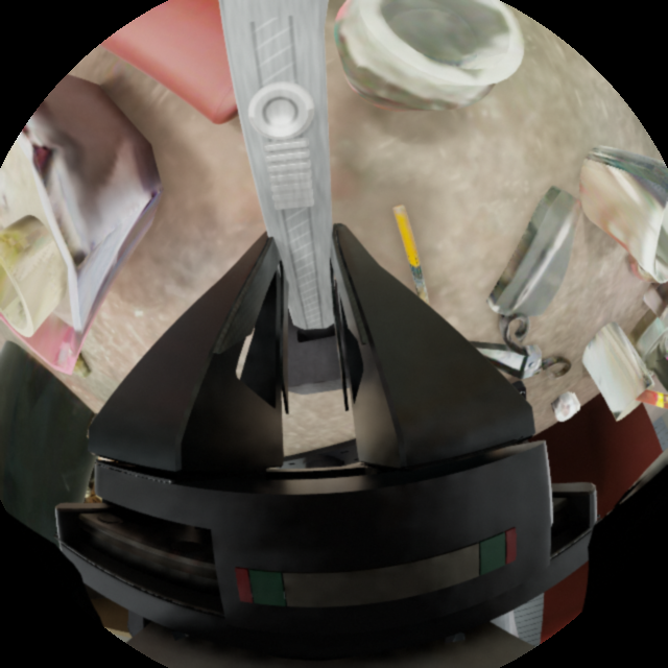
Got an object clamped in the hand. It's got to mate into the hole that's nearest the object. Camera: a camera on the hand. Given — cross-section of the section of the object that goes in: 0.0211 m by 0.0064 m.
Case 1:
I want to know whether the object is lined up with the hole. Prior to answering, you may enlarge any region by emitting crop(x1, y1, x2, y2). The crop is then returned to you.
crop(180, 150, 380, 350)
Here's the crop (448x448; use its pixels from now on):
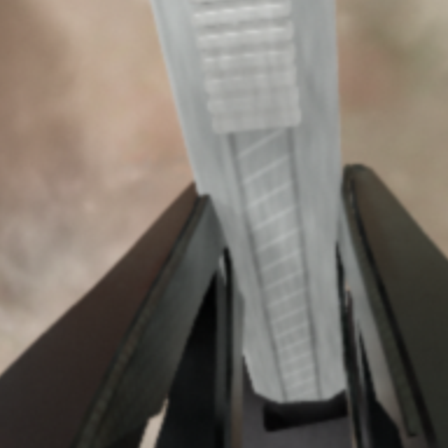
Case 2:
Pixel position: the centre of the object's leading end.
(303, 391)
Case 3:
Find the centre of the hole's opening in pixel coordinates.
(307, 409)
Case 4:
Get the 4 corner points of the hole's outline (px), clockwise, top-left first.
(262, 403), (351, 384), (356, 414), (264, 433)
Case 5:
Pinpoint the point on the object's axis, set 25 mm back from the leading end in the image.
(292, 323)
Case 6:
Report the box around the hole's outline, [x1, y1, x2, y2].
[262, 384, 356, 433]
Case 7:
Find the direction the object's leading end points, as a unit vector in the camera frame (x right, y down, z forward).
[0.02, 0.49, 0.87]
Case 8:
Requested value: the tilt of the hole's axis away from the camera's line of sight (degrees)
25.5
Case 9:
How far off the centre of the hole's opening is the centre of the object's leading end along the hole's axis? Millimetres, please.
3.3 mm
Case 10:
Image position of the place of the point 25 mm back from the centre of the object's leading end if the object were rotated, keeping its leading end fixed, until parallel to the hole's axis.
(262, 347)
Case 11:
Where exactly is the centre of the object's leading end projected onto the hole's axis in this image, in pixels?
(303, 404)
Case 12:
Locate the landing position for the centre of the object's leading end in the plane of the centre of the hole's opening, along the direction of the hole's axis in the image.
(307, 396)
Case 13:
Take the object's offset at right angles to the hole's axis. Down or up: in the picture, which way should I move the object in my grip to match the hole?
down
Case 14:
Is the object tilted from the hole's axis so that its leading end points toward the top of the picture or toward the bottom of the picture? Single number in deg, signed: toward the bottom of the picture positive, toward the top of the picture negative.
+11.2
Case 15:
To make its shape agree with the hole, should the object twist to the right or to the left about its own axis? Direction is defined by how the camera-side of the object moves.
right
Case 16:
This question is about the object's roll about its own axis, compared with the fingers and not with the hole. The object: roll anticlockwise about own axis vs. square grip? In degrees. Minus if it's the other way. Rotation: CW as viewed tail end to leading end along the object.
-1.0
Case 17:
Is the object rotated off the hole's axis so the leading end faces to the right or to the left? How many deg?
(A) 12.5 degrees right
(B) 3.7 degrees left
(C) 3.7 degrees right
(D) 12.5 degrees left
D
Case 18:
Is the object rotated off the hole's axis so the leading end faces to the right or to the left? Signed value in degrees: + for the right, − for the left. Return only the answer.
-12.5
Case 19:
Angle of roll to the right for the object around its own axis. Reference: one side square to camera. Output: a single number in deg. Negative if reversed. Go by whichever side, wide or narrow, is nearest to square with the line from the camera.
-6.4
